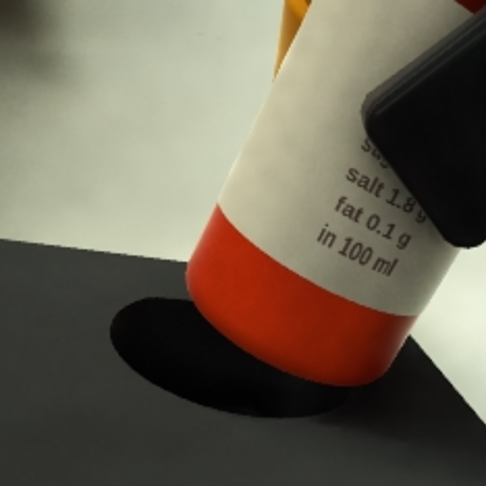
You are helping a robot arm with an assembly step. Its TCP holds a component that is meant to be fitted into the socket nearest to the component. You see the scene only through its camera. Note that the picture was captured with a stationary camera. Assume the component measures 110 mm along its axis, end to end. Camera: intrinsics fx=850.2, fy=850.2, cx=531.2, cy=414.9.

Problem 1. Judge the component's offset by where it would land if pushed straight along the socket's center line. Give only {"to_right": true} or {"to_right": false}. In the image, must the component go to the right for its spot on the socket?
{"to_right": false}
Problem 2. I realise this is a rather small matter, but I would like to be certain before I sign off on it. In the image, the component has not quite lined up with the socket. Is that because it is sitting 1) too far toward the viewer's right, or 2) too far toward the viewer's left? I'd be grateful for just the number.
1
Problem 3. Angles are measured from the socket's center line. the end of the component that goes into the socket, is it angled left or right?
left
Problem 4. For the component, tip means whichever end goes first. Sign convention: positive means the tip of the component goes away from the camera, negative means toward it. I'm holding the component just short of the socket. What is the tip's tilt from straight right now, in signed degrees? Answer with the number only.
-3
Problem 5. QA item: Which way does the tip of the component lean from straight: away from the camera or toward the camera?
The tip leans 3° toward the camera.
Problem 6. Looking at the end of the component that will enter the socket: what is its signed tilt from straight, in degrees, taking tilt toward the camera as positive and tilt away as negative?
3°
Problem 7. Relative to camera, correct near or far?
Near
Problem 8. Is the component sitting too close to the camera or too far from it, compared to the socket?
Too far
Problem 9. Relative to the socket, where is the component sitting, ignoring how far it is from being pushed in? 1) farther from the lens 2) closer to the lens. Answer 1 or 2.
1
